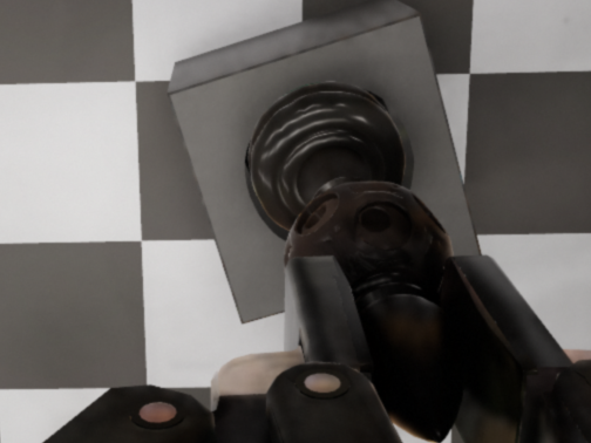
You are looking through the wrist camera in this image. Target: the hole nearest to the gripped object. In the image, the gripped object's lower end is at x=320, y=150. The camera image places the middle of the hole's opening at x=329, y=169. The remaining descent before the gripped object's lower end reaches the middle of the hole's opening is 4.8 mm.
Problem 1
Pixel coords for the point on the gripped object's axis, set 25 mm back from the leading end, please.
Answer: x=342, y=208

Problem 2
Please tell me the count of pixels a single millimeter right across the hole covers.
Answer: 5.0

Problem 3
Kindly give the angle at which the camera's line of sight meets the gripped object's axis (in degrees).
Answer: 26

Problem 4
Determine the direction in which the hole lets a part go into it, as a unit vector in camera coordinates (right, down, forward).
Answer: [0.04, -0.31, 0.95]

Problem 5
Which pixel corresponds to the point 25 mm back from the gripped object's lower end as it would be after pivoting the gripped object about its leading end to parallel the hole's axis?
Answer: x=332, y=180

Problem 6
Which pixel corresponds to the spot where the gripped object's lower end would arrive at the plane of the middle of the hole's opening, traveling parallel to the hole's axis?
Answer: x=317, y=145

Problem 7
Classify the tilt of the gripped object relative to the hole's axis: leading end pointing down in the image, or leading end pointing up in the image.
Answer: up

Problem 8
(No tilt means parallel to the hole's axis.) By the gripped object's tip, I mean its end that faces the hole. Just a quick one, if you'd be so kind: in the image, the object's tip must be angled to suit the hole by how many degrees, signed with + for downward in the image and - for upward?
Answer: +12°

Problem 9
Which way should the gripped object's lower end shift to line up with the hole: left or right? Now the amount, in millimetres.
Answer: 2.5 mm right

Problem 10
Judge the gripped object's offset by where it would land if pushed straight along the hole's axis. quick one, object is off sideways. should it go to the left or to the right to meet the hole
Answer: to the right

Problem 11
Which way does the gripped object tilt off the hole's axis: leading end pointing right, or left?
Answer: left

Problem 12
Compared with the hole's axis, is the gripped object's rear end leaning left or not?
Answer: no

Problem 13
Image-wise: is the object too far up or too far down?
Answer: Too far up
